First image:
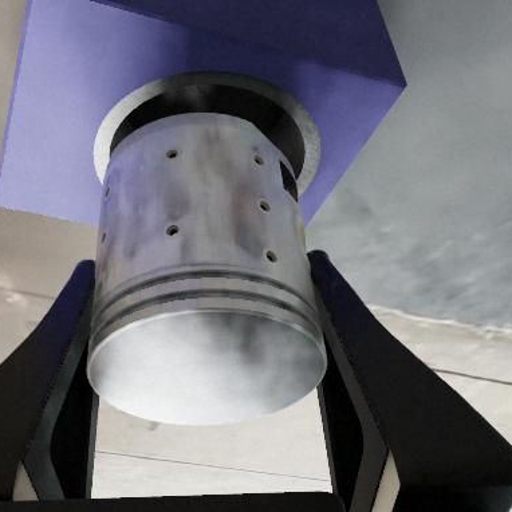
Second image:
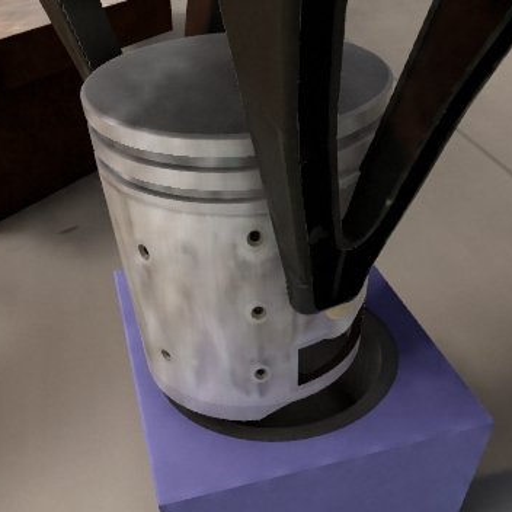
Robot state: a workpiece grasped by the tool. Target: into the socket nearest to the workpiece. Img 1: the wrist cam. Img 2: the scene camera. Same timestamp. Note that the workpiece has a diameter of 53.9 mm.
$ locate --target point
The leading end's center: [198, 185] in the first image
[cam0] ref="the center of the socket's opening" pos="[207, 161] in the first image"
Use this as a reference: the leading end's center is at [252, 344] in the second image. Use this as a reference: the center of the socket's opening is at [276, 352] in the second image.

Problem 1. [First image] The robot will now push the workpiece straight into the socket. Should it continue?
Not yet. Move the workpiece 2.6 mm right and 5.6 mm to the near side. Then push it straight in.
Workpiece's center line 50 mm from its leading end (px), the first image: [205, 341]
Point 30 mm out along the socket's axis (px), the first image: [210, 246]
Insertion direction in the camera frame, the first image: [-0.02, -0.74, 0.67]
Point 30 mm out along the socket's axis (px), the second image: [272, 244]
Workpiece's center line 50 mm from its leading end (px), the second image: [239, 129]
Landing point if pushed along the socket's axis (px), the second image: [253, 355]
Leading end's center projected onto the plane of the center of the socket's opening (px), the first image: [198, 175]
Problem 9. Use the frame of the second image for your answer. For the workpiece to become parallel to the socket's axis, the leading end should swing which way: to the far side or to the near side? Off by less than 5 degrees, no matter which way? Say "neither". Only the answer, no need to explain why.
neither
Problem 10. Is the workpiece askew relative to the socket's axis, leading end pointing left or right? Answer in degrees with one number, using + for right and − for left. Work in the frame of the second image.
-1
